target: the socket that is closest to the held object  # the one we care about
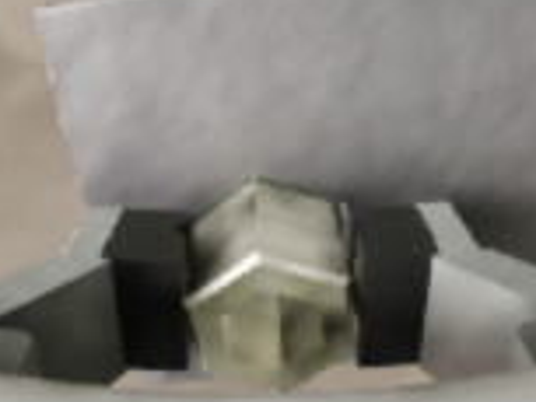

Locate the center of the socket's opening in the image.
(271, 253)
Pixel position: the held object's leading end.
(269, 245)
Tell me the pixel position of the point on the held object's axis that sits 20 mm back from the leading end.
(272, 323)
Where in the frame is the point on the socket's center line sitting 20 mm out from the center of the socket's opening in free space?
(274, 334)
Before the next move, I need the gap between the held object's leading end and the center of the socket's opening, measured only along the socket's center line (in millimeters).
1 mm
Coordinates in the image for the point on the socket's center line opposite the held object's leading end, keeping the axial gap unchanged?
(271, 255)
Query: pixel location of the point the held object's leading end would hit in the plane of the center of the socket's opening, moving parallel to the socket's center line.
(269, 244)
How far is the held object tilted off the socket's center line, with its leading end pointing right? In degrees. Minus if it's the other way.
-1
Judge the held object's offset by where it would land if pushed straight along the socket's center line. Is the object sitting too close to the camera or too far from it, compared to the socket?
Too close
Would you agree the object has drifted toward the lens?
Yes
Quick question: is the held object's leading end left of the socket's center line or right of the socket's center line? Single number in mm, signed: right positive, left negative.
0
